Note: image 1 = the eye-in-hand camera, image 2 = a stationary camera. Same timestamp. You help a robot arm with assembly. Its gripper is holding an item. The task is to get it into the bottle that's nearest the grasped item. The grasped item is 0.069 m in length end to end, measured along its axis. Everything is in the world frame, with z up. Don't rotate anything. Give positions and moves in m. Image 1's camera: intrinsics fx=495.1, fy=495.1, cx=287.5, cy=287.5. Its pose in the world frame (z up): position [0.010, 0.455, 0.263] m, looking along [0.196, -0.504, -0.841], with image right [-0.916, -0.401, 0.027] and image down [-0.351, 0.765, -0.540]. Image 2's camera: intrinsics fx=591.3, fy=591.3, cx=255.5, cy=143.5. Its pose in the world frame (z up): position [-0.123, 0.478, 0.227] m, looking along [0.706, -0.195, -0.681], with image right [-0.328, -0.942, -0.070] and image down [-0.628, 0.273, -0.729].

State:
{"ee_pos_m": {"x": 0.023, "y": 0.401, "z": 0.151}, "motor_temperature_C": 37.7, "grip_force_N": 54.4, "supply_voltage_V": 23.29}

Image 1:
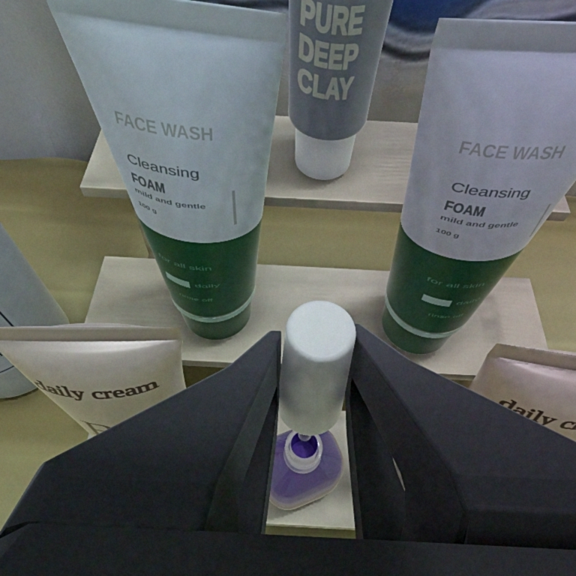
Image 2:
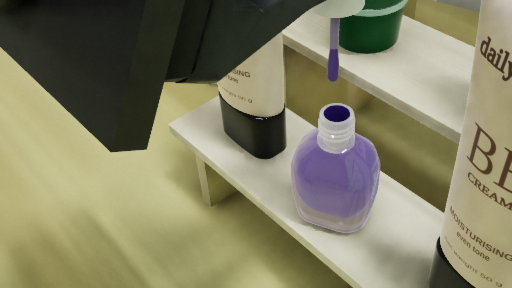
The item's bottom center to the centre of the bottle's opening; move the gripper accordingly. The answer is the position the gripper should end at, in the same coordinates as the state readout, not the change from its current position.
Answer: {"x": 0.023, "y": 0.399, "z": 0.136}
